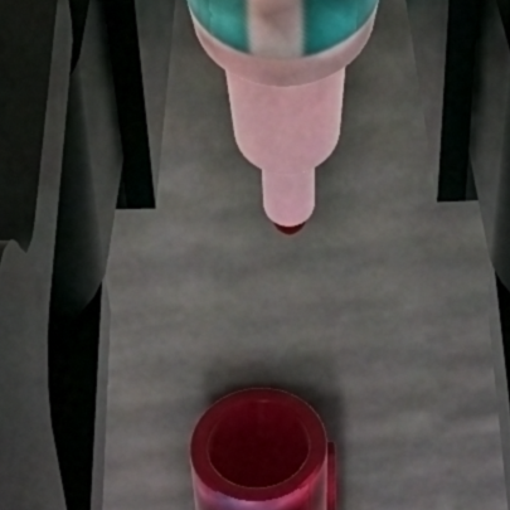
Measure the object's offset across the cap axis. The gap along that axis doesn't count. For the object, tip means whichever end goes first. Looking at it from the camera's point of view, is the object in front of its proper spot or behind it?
behind
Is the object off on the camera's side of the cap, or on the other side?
the other side
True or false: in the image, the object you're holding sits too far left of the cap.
False
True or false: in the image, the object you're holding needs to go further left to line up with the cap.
True
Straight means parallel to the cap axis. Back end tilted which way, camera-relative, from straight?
Toward the camera.
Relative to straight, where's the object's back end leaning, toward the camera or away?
It's leaning toward the camera.
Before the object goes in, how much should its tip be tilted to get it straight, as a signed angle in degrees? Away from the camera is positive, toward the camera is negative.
-17°
